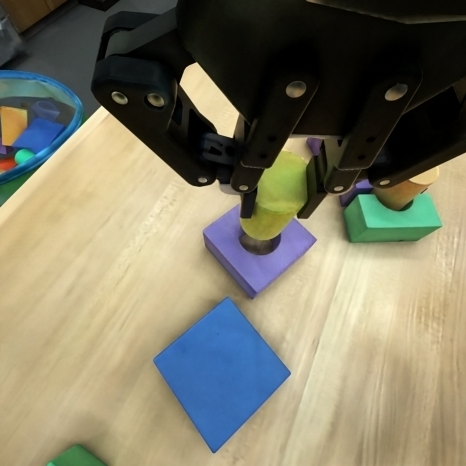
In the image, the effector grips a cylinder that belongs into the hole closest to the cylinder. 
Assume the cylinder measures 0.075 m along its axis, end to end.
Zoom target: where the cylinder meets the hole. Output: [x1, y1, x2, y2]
[200, 70, 410, 280]
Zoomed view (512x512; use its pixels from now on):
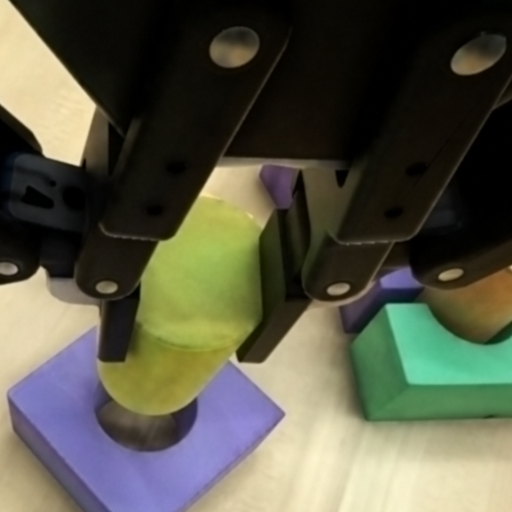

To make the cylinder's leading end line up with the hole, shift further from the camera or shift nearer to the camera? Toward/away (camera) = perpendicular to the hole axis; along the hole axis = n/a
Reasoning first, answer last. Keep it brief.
Leading end at (152, 361), hole at (145, 402)
Gap along the axis ≈ 25.0 mm
Pushed straight in, it lands at (143, 391)
Its miss has a component of 10.2 px further from the camera
Scale that way ≈ 2.39 px/mm
Offset = 10.2 / 2.39 = 4.3 mm
Answer: nearer

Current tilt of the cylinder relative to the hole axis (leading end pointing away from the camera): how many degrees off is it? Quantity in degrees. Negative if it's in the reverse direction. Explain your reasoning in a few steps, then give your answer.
Leading end at (152, 361)
50 mm back along its center line: (177, 309)
If it were straight, that would be at (177, 275)
The difference has a component of 30.5 px nearer to the camera
At about 3.1 px/mm, that's 30.5 / 3.1 = 9.8 mm
Its rear end leans asin(9.8 / 50) = 11° that way, so its leading end points further from the camera
Answer: 11

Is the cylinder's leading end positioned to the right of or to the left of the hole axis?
left
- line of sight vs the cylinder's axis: 18°
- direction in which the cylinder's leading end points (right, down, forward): [-0.02, 0.22, 0.98]
